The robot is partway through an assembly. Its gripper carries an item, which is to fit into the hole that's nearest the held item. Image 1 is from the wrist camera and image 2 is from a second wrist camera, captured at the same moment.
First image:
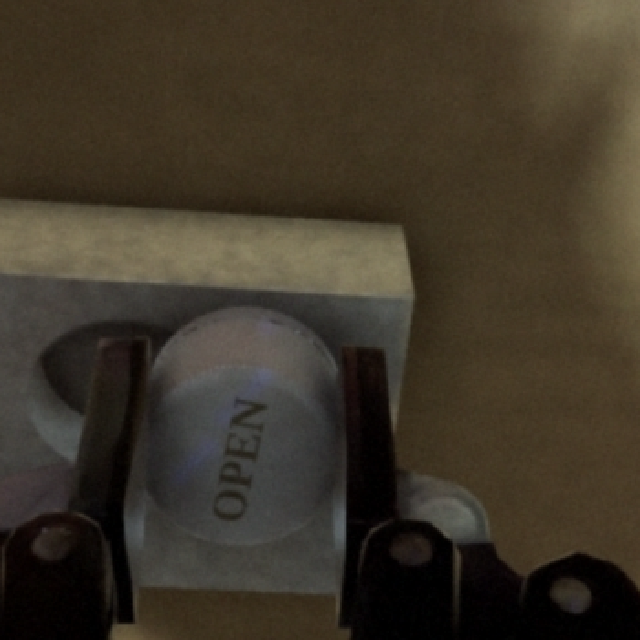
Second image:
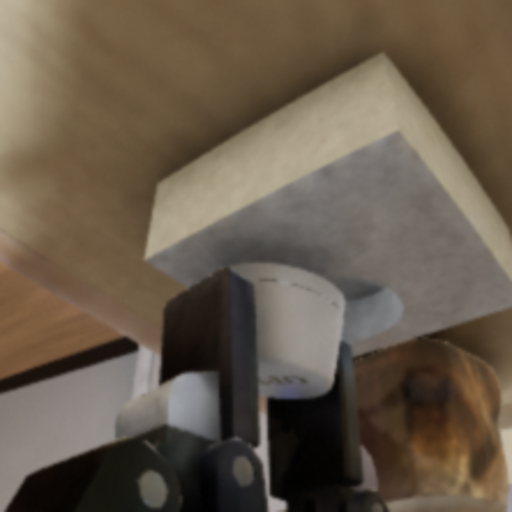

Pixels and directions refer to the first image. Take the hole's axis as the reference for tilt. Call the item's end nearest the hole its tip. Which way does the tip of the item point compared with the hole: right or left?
Right
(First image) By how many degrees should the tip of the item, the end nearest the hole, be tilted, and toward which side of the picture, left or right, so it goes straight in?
2° to the left
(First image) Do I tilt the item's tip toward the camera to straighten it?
Yes.
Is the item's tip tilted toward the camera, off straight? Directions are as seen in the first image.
No.
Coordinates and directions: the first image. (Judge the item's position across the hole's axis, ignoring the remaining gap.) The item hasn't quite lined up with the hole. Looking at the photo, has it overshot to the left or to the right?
It has overshot to the right.
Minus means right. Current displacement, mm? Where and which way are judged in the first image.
-19 mm
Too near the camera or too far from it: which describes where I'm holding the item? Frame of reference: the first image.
Too near the camera.
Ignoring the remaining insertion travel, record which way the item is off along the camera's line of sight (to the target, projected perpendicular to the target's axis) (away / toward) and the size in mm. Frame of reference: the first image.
Toward, 6 mm
